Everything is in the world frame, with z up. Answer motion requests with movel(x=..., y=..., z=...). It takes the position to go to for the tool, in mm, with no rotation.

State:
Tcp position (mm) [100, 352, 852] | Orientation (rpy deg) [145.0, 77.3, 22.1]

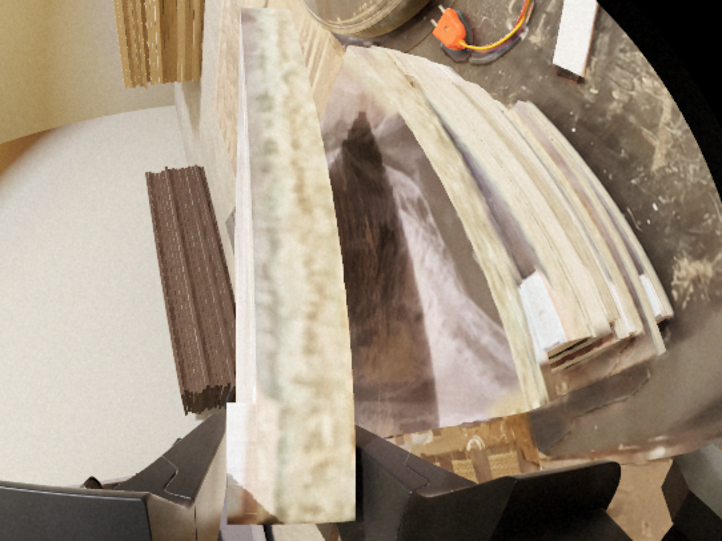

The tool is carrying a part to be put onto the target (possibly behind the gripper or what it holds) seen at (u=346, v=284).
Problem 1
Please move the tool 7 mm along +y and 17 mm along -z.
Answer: movel(x=100, y=359, z=835)
